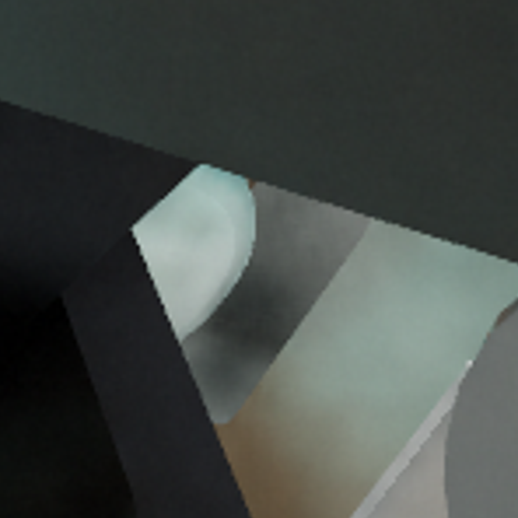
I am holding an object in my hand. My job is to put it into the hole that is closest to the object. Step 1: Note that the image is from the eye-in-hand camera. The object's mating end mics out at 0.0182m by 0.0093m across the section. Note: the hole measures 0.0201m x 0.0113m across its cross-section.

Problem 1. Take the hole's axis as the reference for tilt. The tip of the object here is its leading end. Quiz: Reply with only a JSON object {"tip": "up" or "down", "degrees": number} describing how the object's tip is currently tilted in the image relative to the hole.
{"tip": "down", "degrees": 2}
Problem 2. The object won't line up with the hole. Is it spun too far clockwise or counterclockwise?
It's spun 4° too far counterclockwise.
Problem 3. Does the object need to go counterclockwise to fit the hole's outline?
No
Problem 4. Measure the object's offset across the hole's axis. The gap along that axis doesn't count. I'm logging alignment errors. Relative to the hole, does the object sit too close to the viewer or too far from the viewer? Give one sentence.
It sits too far from the viewer.
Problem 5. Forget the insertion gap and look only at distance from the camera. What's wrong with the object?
Too far from the camera.
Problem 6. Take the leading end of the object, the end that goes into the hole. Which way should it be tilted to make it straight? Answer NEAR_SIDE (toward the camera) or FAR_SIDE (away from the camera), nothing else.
NEAR_SIDE
